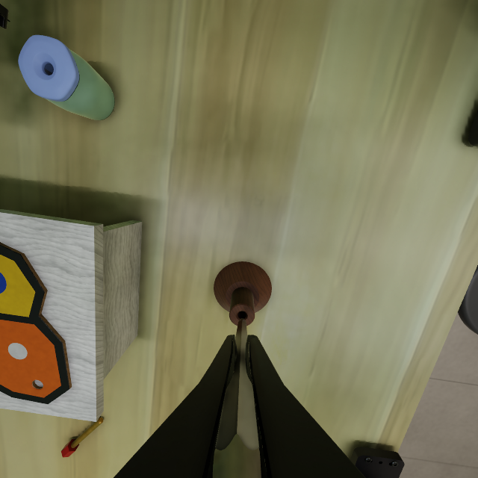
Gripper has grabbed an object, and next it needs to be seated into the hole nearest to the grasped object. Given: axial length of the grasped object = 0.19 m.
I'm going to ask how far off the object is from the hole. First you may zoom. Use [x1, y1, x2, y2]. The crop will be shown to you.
[180, 260, 280, 360]
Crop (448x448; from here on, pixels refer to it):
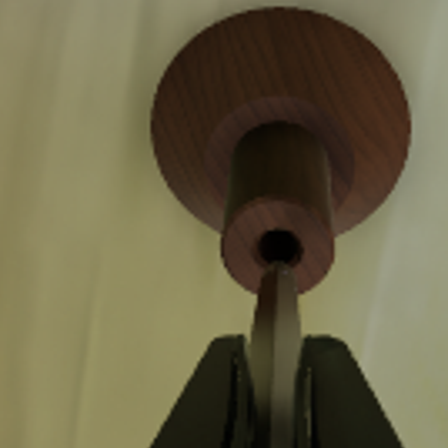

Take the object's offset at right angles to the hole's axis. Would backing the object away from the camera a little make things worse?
Yes

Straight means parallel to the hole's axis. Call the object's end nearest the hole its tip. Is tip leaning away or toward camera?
away

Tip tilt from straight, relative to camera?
28° away from the camera.

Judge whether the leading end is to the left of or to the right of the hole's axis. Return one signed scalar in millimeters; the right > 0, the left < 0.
0.4

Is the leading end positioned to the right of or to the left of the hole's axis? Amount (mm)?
Right, 0.4 mm

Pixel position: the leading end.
[278, 277]

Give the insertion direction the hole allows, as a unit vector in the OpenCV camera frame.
[0.03, -0.21, 0.98]

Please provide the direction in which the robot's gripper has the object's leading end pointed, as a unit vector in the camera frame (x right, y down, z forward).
[0.02, 0.27, 0.96]

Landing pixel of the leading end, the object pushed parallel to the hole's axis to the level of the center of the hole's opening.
[279, 261]

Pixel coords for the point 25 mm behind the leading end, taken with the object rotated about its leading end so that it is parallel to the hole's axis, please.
[277, 356]

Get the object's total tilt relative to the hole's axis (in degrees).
28 degrees
